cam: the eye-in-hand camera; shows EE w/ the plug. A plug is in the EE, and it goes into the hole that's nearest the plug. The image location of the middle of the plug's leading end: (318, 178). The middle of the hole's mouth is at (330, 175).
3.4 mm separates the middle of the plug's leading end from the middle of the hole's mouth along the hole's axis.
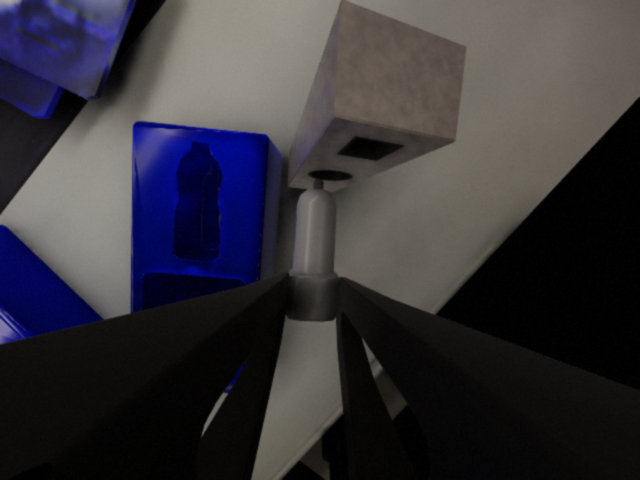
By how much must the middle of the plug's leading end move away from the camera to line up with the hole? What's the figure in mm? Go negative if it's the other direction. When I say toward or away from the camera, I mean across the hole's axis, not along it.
+7.5

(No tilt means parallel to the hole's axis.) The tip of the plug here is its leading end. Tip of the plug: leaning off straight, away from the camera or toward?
Away
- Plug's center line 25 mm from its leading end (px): (315, 233)
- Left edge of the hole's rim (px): (310, 174)
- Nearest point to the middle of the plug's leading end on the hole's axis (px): (329, 182)
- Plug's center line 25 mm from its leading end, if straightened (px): (315, 233)
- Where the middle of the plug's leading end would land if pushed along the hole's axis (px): (319, 171)
